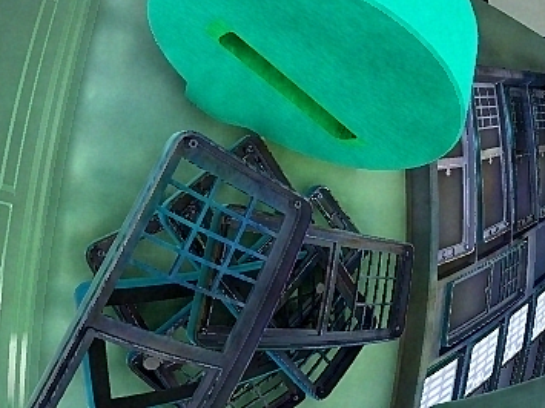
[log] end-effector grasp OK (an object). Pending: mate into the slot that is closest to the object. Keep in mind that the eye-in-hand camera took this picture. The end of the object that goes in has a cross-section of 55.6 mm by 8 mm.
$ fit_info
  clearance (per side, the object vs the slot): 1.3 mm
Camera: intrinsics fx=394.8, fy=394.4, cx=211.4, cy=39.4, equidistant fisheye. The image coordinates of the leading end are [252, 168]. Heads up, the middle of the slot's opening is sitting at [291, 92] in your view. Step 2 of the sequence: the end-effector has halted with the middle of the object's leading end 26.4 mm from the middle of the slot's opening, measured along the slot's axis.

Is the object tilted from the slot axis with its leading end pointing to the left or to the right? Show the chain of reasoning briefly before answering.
Leading end at [252, 168]
50 mm back along its center line: [182, 318]
If it were straight, that would be at [169, 311]
The difference has a component of 14.0 px to the right
At about 3.53 px/mm, that's 14.0 / 3.53 = 4.0 mm
Its rear end leans asin(4.0 / 50) = 5° that way, so its leading end points to the left
Final answer: left
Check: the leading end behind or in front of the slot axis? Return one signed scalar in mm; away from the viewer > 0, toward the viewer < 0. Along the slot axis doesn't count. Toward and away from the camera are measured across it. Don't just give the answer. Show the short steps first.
Leading end at [252, 168], slot at [291, 92]
Gap along the axis ≈ 26.4 mm
Pushed straight in, it lands at [288, 98]
Its miss has a component of 6.9 px away from the viewer
Scale that way ≈ 1.33 px/mm
Offset = 6.9 / 1.33 = 5.2 mm
Final answer: 5.2
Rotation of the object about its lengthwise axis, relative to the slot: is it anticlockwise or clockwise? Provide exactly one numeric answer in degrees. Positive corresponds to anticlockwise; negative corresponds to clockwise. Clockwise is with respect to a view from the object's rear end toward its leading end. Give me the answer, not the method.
-1
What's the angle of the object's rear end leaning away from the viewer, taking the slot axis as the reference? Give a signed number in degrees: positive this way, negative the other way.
-1
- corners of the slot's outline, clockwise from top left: [214, 39], [231, 30], [358, 138], [337, 139]
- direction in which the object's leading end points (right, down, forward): [0.41, -0.77, 0.48]
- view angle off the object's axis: 76 degrees
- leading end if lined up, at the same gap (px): [254, 164]
